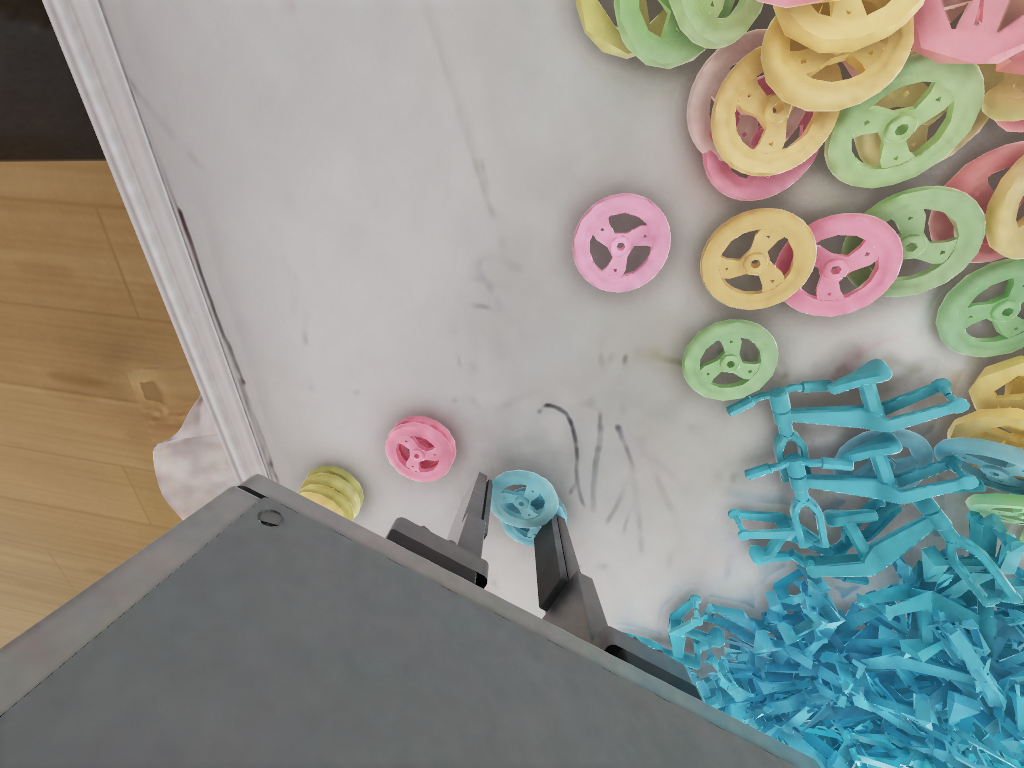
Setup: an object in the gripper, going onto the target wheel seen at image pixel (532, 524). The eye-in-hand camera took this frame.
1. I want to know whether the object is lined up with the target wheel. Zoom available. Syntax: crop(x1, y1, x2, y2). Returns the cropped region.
crop(410, 380, 640, 610)
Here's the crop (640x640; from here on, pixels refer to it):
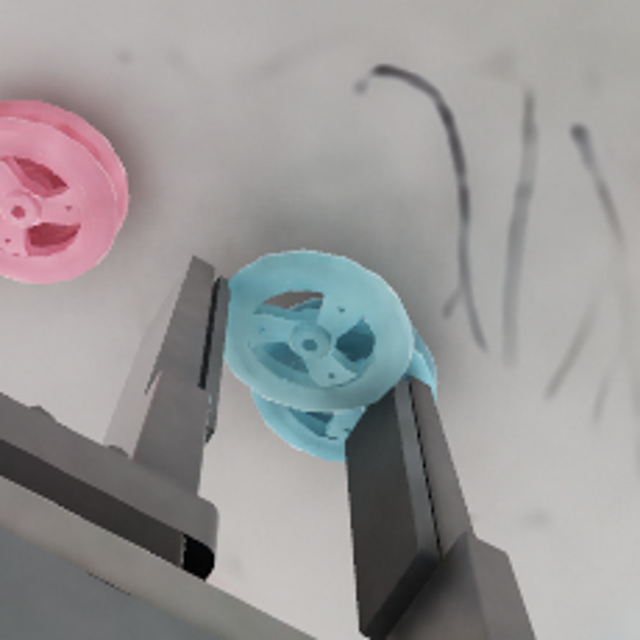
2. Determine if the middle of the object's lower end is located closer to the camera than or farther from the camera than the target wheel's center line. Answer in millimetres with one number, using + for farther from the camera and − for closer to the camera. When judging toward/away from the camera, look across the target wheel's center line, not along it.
-16.8
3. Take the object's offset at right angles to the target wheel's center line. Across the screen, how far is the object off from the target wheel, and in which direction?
6.3 mm to the left
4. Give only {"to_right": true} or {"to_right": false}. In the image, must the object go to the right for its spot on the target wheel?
{"to_right": true}
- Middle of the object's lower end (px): (314, 322)
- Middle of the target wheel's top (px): (339, 401)
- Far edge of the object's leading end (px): (301, 391)
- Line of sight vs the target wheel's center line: 46.5 degrees
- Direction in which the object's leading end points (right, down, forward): [0.17, -0.47, 0.87]
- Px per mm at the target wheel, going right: 6.2
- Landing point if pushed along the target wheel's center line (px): (315, 316)
